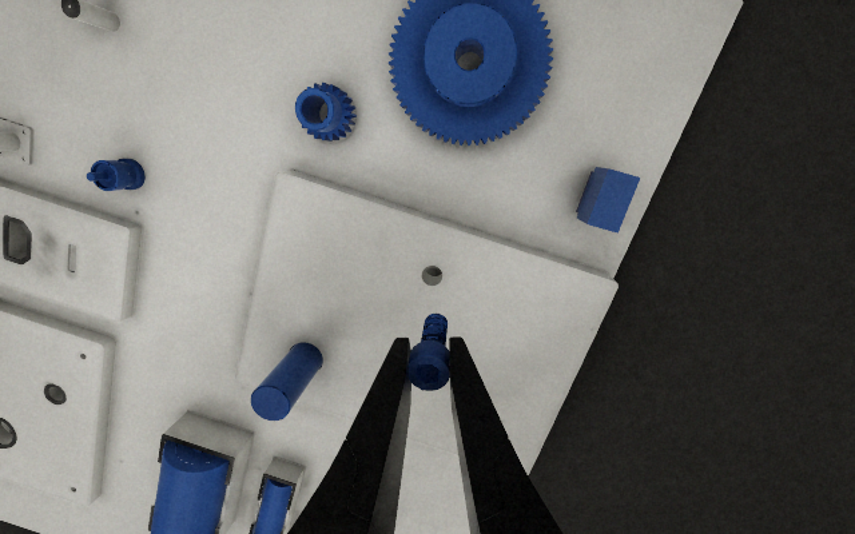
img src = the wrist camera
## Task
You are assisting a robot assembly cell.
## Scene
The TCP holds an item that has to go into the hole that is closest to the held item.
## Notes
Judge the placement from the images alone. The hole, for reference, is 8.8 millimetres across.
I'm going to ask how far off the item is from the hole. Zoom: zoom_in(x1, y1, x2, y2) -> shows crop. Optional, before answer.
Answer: zoom_in(370, 210, 550, 390)
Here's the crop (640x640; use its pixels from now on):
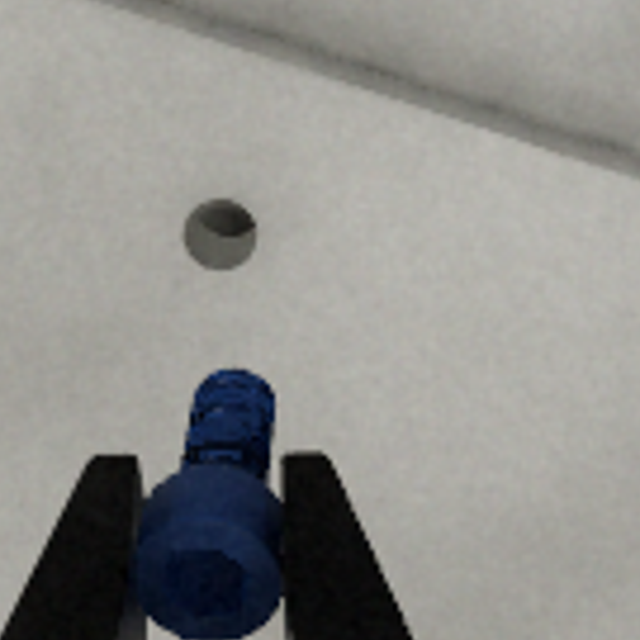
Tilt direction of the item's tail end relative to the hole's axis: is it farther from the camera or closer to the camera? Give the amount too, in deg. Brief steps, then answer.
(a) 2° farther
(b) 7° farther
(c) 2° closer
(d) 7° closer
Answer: If it were straight, the item would be seen about 24° from end-on
It's seen about 31° from end-on
Its tail end leans 31 - 24 = 7° farther from the camera, so its leading end points closer to the camera
Answer: b
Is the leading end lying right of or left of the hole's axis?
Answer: right
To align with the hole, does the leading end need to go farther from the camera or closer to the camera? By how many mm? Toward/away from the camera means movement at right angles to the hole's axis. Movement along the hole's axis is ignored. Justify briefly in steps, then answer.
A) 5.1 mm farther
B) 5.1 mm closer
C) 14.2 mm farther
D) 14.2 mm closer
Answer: Leading end at (234, 400), hole at (219, 235)
Gap along the axis ≈ 35.7 mm
Pushed straight in, it lands at (256, 285)
Its miss has a component of 39.5 px farther from the camera
Scale that way ≈ 7.8 px/mm
Offset = 39.5 / 7.8 = 5.1 mm
Answer: B
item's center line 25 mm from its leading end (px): (211, 553)
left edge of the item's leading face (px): (194, 391)
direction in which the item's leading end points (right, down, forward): [0.10, -0.39, 0.92]
